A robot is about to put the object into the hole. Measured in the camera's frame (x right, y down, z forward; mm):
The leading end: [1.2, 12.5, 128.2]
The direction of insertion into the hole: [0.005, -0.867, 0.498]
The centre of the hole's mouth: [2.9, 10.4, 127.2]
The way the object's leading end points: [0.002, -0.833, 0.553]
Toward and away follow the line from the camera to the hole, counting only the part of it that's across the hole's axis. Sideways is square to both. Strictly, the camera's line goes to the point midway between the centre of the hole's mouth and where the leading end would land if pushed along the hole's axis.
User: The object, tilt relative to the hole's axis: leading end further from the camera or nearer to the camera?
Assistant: further
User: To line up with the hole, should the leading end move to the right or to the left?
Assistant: right
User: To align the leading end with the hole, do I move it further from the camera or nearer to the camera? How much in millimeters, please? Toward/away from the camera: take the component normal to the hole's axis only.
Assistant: nearer, 2 mm
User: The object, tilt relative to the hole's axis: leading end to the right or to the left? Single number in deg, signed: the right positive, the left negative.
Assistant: -0.2
